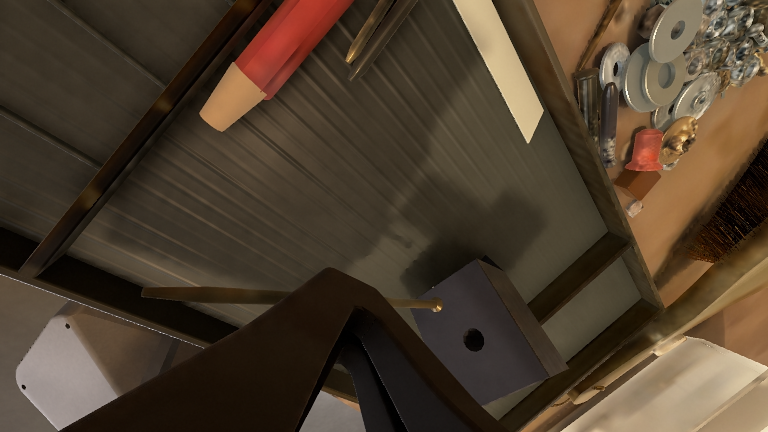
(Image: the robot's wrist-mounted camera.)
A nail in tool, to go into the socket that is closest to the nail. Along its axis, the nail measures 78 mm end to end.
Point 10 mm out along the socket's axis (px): (460, 340)
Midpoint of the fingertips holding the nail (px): (349, 292)
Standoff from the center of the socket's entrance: 9.9 mm
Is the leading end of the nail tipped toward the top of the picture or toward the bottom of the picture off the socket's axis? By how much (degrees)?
Up, 3 deg
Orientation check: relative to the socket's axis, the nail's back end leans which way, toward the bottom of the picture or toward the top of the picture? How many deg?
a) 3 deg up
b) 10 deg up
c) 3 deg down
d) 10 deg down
c
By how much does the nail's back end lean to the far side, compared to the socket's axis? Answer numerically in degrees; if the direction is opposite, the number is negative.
1
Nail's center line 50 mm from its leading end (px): (312, 299)
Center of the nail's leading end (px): (437, 304)
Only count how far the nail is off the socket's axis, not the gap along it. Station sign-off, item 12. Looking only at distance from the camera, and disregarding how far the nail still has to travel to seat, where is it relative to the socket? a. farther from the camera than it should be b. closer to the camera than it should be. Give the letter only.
a
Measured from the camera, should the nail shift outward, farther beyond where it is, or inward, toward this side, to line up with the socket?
Inward
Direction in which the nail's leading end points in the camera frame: [0.64, 0.24, 0.73]
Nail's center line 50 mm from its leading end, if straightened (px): (317, 285)
